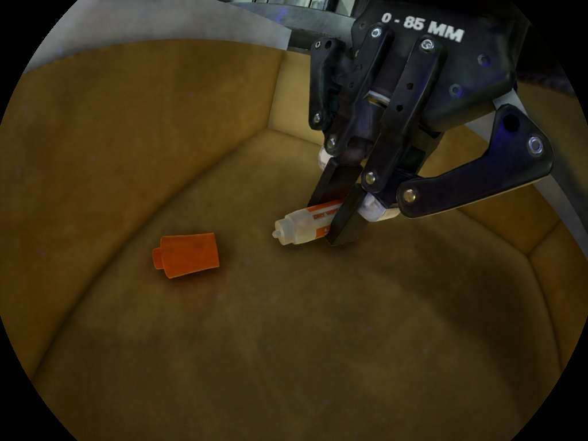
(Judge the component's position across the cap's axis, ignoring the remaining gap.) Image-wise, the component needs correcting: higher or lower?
Lower

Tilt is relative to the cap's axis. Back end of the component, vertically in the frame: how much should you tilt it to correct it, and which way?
7°, down

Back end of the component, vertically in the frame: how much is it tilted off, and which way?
7°, up

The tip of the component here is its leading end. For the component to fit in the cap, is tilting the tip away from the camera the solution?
No

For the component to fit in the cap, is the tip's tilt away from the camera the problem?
Yes

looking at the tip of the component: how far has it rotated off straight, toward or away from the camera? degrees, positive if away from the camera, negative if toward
+5°
